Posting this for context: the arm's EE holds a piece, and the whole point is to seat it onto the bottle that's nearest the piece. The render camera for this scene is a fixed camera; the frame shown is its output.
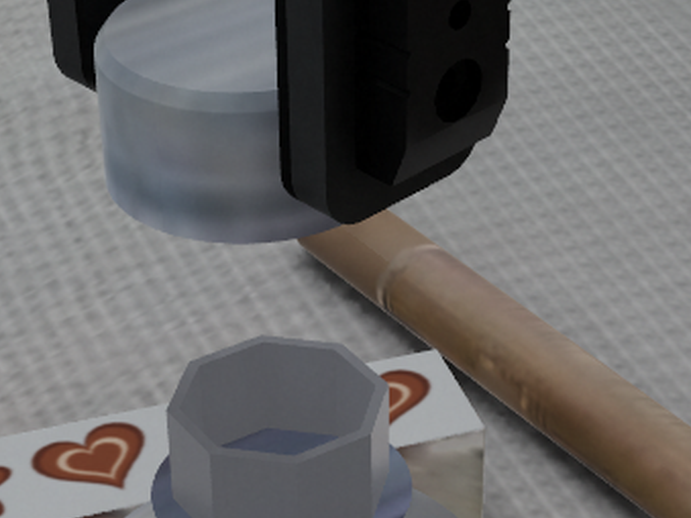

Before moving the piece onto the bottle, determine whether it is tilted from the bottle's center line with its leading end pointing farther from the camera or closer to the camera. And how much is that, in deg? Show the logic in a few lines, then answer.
If it were straight, the piece would be seen about 60° from end-on
It's seen about 61° from end-on
Its rear end leans 61 - 60 = 1° farther from the camera, so its leading end points closer to the camera
Final answer: Closer, 1 deg
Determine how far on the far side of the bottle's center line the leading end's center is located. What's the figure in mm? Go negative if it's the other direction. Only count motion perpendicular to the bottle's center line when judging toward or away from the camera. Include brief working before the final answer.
Leading end at [250, 168], bottle at [278, 396]
Gap along the axis ≈ 31.3 mm
Pushed straight on, it lands at [261, 403]
Its miss has a component of 6.1 px closer to the camera
Scale that way ≈ 5.08 px/mm
Offset = 6.1 / 5.08 = 1.2 mm
Final answer: -1.2
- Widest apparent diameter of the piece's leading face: 291 px
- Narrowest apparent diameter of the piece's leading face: 144 px
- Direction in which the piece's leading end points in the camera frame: [0.02, 0.81, 0.59]
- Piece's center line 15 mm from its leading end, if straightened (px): [245, 42]
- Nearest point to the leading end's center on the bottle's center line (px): [268, 161]
